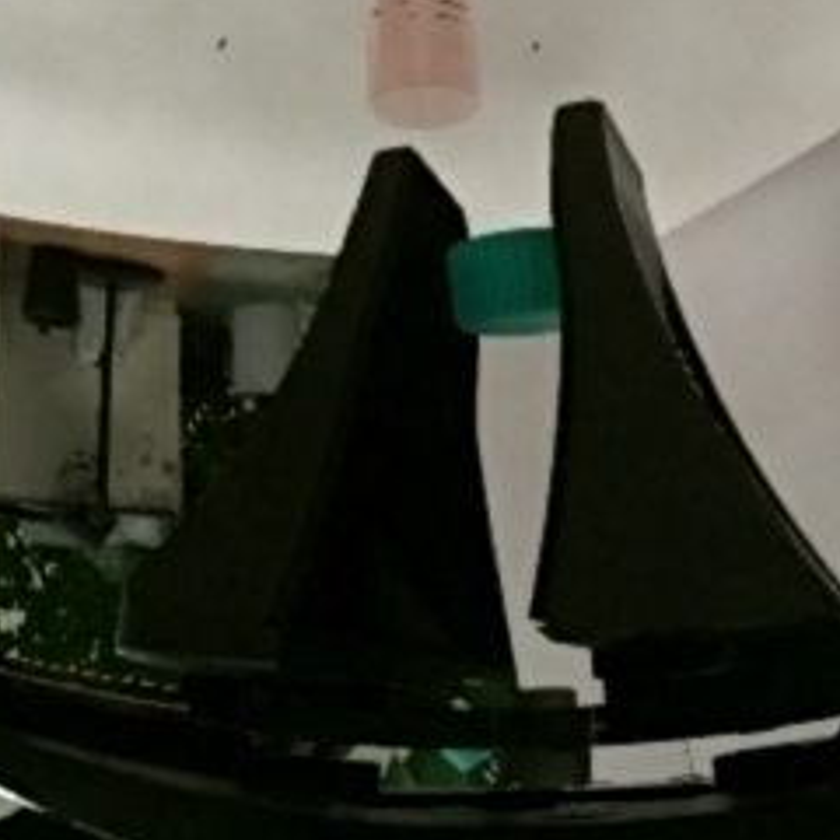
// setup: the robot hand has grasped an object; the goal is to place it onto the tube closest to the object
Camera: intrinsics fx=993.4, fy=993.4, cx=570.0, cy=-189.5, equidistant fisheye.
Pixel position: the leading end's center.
[524, 249]

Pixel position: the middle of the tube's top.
[425, 110]

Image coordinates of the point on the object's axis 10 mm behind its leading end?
[532, 319]

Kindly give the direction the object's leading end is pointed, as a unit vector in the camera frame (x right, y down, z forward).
[-0.12, -0.76, 0.64]

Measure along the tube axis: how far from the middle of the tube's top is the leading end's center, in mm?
23 mm

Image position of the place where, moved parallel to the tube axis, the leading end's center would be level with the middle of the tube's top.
[509, 94]

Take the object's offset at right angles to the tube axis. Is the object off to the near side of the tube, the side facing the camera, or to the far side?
near

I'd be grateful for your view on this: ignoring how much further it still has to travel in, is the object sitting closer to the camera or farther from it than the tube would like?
closer
